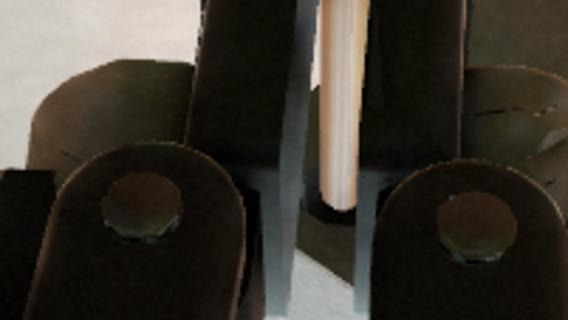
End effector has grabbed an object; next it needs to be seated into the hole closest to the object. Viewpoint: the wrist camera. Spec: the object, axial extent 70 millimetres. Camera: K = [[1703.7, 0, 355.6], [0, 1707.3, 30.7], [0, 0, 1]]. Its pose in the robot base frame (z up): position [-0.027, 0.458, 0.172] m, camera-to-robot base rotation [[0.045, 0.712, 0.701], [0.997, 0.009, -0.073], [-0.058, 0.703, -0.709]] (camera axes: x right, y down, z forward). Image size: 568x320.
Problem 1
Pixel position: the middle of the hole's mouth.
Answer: (342, 191)
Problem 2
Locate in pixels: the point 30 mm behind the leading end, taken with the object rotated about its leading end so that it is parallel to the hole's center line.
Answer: (348, 7)
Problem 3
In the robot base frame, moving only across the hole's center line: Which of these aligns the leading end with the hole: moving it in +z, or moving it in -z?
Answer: -z
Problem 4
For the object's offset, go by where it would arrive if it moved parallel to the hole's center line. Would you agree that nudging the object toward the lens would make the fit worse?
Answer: Yes
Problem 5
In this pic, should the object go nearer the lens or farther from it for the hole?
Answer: Farther
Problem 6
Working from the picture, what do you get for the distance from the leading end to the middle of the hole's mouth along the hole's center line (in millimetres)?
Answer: 0.6 mm
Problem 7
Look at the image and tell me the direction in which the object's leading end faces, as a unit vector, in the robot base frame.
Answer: [0.99, -0.07, -0.13]
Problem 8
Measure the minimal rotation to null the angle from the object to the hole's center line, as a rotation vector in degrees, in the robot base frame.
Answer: [-1, -7, 0]
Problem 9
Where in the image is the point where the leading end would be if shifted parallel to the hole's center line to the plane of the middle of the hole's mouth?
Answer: (342, 216)
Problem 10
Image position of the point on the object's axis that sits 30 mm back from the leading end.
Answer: (344, 39)
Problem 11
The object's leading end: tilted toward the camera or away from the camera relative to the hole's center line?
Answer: away
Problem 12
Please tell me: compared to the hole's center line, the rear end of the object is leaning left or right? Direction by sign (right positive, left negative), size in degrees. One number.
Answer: 0
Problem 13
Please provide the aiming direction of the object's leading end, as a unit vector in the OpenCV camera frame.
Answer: [-0.01, 0.61, 0.79]
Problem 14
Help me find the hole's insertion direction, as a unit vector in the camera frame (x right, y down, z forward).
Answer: [-0.02, 0.71, 0.70]
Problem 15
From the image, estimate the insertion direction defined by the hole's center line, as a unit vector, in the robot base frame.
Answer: [1.00, -0.07, 0.00]
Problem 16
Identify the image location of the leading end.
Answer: (342, 212)
